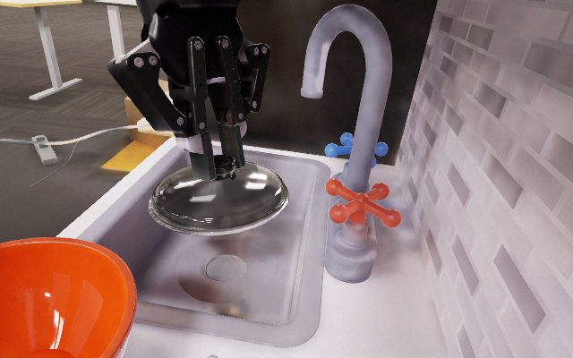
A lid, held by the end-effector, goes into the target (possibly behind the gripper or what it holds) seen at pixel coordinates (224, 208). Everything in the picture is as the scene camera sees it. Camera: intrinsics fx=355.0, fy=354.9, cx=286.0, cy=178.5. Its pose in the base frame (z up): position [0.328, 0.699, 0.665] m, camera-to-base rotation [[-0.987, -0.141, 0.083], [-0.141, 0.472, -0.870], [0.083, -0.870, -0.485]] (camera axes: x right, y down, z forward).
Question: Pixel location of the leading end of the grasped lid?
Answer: [221, 197]

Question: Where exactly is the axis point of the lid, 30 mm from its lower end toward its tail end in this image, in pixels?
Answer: [218, 166]

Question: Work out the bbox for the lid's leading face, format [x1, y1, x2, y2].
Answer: [149, 170, 288, 237]

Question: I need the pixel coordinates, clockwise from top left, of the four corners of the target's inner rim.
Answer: [187, 147], [319, 165], [297, 328], [53, 285]

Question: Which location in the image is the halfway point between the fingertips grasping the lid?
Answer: [220, 171]

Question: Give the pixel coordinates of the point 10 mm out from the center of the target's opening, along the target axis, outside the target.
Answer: [224, 199]

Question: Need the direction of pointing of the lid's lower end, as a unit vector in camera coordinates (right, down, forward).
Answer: [0.00, 0.90, 0.43]

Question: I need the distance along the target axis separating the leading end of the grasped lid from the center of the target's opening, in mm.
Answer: 10 mm

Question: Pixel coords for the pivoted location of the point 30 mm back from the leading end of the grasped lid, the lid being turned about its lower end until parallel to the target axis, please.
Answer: [220, 168]

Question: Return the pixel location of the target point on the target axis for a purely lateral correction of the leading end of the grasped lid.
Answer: [224, 198]

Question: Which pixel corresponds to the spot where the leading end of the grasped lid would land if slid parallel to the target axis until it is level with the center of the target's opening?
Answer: [221, 207]

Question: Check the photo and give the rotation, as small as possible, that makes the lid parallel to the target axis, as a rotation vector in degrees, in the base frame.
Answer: [-3, -5, 0]

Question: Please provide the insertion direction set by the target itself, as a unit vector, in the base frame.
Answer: [0.00, 0.00, -1.00]

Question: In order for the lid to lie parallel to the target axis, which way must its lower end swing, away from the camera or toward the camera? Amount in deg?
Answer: away, 4°

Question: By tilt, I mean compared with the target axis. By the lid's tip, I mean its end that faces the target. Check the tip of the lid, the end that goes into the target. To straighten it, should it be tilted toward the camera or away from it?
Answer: Away from it

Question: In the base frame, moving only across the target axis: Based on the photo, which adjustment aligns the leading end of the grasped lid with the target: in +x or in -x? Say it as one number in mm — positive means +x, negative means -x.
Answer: -3

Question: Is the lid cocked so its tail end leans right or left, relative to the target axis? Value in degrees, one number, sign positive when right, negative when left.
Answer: -4

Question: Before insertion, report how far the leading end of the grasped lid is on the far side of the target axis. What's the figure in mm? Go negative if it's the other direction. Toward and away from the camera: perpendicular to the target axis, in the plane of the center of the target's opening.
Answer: 1
